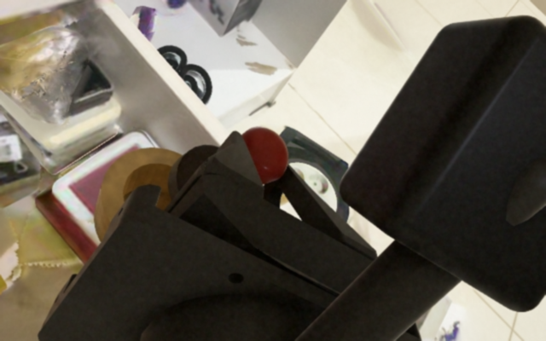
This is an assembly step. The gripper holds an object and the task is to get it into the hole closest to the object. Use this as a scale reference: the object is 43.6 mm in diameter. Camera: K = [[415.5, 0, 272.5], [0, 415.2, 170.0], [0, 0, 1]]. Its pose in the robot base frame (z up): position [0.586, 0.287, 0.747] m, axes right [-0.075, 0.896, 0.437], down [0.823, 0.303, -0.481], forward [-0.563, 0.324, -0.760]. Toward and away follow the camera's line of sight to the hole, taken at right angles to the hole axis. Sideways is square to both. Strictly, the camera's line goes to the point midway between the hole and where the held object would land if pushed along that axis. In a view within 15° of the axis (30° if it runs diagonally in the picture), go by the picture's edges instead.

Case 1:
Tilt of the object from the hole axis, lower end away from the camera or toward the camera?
away
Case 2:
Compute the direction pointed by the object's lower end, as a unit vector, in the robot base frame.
[-0.16, -0.18, -0.97]
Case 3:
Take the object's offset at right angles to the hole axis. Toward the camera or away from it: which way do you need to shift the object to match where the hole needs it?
Away
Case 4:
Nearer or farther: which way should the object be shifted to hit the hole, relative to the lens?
Farther
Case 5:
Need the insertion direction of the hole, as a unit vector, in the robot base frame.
[0.00, 0.00, -1.00]
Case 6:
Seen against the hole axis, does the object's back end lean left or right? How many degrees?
13° right
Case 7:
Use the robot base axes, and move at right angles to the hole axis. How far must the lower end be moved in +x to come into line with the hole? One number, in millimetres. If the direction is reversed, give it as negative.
-9.5
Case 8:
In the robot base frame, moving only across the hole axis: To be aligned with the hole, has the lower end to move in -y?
yes
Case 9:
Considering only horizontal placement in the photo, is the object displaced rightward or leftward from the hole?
It's displaced rightward.
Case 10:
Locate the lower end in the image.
[203, 187]
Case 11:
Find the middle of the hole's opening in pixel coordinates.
[160, 194]
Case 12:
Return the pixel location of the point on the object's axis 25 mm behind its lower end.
[224, 176]
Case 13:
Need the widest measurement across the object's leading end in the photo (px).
76
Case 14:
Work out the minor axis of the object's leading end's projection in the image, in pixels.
66
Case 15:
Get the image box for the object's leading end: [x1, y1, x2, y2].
[166, 151, 235, 225]
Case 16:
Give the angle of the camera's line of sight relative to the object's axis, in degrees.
30
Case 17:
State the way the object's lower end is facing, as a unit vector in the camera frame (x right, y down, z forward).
[-0.58, 0.28, 0.77]
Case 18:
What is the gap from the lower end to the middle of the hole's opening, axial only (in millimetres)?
39.5
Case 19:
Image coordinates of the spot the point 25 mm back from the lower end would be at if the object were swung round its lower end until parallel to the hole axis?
[217, 166]
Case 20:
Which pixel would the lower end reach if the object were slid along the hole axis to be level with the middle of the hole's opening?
[184, 214]
